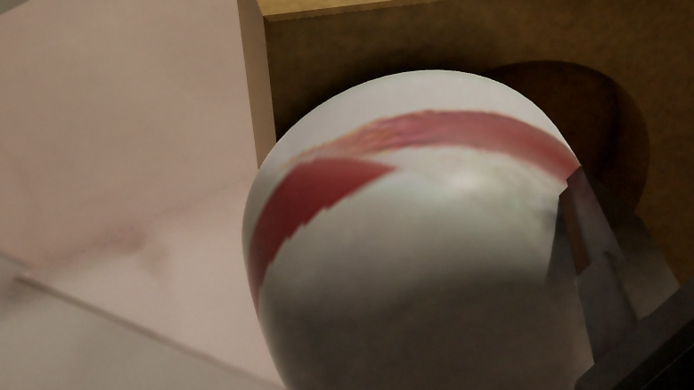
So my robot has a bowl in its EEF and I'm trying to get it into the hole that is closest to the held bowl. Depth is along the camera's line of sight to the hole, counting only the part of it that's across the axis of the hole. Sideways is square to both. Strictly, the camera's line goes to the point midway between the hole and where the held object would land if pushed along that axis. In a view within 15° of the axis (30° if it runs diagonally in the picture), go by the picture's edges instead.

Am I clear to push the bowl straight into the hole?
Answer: Not yet. Tilt the bowl's tail end 2° right and 3° away from the camera, pivoting on its leading end. Shift the bowl 22.1 mm right and 17.9 mm away from the camera. Then guide it straight in.
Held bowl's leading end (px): [412, 220]
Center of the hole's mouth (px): [508, 201]
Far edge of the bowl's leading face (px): [473, 319]
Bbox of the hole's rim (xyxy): [355, 60, 649, 317]
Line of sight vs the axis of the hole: 44°
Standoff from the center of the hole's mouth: 8.5 mm
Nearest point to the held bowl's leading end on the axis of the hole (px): [520, 222]
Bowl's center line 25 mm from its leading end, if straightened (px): [447, 291]
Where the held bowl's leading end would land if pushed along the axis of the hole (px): [401, 198]
